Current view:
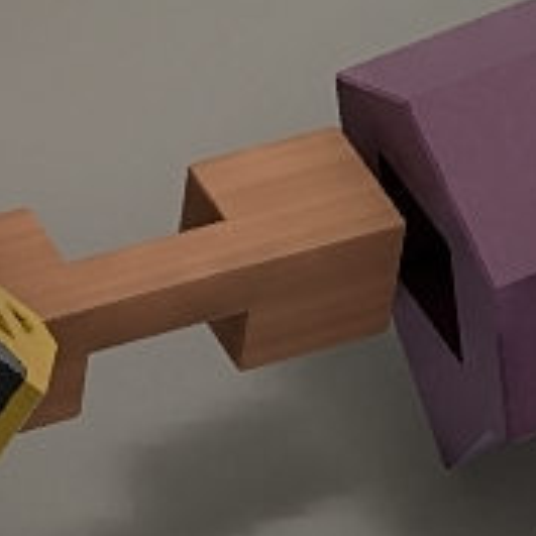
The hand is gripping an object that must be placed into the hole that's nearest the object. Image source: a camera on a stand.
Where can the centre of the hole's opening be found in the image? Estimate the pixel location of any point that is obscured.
(420, 257)
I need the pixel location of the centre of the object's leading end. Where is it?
(364, 227)
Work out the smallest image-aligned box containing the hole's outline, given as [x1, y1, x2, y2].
[376, 146, 463, 367]
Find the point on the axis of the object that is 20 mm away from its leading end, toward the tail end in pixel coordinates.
(216, 267)
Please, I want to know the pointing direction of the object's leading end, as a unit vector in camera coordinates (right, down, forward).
[0.90, -0.21, 0.39]
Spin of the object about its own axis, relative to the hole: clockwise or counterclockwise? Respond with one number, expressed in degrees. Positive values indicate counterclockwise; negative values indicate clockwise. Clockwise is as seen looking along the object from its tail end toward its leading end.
-5
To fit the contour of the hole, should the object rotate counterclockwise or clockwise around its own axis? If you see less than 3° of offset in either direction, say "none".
counterclockwise
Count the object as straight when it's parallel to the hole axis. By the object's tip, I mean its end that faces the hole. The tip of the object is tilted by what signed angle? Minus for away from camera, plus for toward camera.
-9°
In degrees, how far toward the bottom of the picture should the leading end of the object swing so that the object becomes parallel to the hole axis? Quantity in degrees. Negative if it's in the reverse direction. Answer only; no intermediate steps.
-6
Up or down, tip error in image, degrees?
Down 6°
